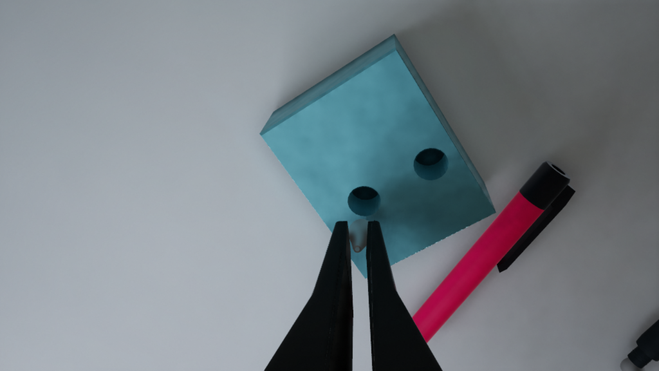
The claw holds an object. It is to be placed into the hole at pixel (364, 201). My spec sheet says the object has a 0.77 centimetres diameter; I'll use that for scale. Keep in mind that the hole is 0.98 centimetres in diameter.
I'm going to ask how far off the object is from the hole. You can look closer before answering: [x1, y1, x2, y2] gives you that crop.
[290, 170, 440, 320]
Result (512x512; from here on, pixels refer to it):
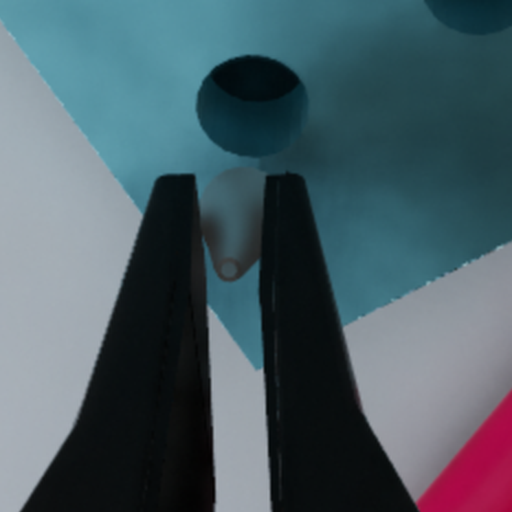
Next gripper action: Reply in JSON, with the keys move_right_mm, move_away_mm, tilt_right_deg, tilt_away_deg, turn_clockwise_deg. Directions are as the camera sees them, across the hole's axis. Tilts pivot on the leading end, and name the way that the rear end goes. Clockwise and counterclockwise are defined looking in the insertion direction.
{"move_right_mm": 0.0, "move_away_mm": -8.0, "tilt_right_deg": 3, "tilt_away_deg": 15, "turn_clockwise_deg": 0}
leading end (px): (243, 210)
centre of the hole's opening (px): (252, 106)
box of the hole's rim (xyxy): [196, 55, 308, 156]
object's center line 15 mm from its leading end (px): (231, 255)
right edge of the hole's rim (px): (309, 111)
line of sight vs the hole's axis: 26°
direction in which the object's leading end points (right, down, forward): [0.12, -0.16, 0.98]
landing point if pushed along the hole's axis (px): (245, 187)
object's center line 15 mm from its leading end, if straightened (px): (236, 300)
